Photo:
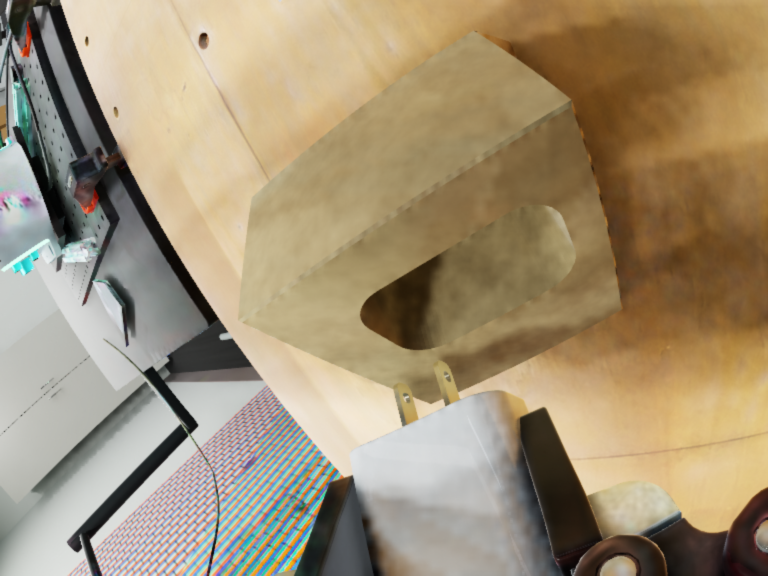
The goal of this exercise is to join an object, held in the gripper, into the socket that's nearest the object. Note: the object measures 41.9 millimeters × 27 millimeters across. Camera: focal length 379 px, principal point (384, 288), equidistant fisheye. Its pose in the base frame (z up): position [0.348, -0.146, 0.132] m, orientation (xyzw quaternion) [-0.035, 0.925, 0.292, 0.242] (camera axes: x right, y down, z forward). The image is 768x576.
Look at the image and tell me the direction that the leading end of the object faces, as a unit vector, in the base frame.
[0.60, -0.29, -0.74]
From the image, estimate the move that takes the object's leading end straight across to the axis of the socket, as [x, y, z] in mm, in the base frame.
[-13.2, -28.8, 1.7]
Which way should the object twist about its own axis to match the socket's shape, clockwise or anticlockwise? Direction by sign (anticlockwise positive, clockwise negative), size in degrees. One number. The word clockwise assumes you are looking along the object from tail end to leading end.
-4
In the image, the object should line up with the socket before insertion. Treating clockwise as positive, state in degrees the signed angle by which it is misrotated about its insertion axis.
-4°
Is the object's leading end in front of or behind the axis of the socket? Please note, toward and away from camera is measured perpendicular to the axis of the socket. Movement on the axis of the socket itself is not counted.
behind
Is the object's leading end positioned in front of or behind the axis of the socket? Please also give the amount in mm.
behind, 27 mm
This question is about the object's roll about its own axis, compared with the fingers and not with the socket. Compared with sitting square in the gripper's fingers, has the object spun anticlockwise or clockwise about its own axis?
anticlockwise
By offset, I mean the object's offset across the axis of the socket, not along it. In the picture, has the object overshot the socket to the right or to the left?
It has overshot to the left.
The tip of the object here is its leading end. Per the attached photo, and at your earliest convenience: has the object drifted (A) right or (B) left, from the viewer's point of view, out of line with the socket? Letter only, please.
B
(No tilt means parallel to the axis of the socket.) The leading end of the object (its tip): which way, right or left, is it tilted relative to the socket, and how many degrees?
Left, 2°
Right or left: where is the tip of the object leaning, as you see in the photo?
left
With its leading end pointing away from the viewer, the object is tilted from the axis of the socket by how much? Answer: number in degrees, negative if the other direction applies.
0
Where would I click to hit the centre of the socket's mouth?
(473, 290)
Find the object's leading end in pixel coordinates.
(419, 373)
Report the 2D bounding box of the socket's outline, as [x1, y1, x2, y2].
[360, 204, 575, 349]
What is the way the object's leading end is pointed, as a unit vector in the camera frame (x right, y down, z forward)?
[-0.20, -0.75, 0.63]
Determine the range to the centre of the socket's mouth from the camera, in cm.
7.5 cm
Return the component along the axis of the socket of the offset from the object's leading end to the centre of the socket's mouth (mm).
2 mm
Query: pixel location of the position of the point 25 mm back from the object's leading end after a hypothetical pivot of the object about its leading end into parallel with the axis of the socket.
(442, 467)
